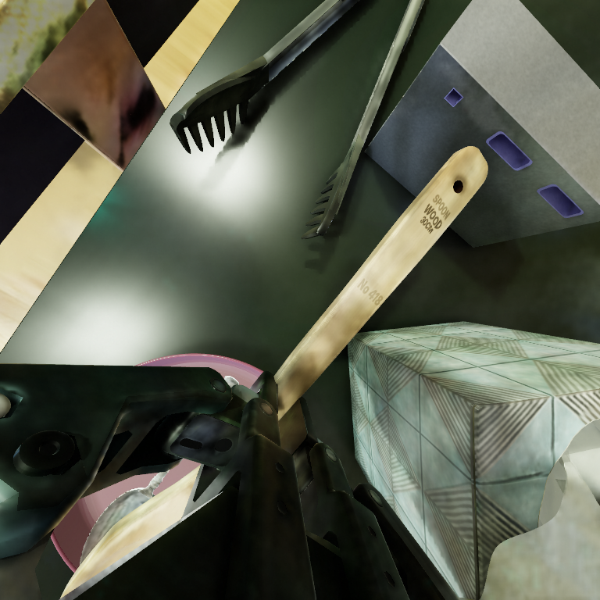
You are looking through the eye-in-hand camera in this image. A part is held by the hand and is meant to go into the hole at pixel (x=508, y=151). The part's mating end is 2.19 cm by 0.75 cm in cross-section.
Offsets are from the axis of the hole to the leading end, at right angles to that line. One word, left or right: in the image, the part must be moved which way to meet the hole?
right
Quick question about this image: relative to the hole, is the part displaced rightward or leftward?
It's displaced leftward.
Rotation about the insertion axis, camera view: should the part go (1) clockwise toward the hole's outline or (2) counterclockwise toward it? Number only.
2
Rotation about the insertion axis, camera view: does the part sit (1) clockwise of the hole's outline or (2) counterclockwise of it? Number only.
1
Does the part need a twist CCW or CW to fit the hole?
It needs an 11° twist CCW.
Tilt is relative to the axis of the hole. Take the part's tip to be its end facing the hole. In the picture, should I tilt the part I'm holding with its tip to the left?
Yes
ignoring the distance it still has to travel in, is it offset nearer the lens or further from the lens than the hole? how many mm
nearer the lens, 12 mm
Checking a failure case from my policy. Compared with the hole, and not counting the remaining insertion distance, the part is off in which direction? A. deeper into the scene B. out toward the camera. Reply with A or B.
B
